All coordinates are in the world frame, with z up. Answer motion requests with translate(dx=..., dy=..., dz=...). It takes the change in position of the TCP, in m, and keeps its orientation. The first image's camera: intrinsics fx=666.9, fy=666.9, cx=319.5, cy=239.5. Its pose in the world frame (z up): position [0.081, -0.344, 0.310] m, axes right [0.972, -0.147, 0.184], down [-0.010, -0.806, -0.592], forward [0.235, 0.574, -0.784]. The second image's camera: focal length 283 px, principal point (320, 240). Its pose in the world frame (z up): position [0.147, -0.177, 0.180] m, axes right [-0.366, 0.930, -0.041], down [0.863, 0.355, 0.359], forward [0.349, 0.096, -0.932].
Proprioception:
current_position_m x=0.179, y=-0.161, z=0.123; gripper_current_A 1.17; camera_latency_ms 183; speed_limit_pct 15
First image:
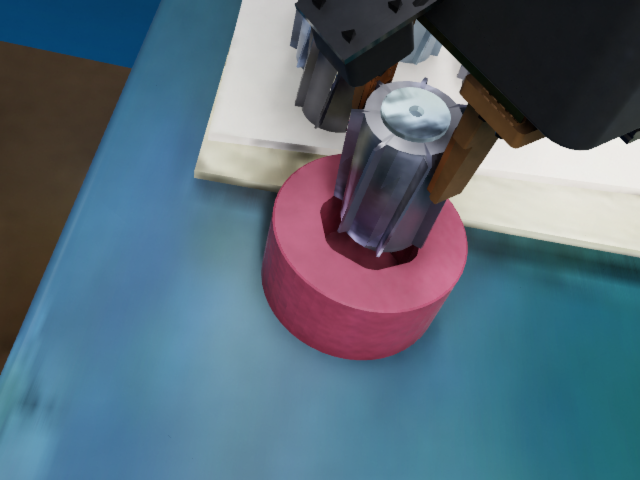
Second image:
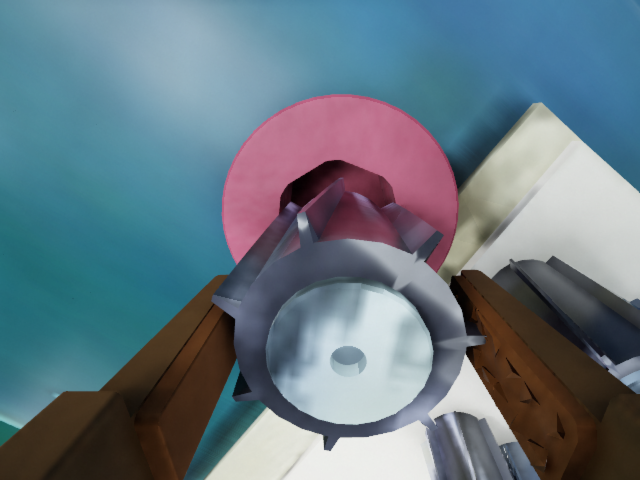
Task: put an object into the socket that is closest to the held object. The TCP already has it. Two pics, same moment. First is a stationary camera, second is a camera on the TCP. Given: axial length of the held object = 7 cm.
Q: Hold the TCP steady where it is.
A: translate(dx=0.000, dy=0.000, dz=0.000)

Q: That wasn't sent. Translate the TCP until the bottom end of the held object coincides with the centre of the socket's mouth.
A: translate(dx=-0.005, dy=-0.003, dz=-0.003)
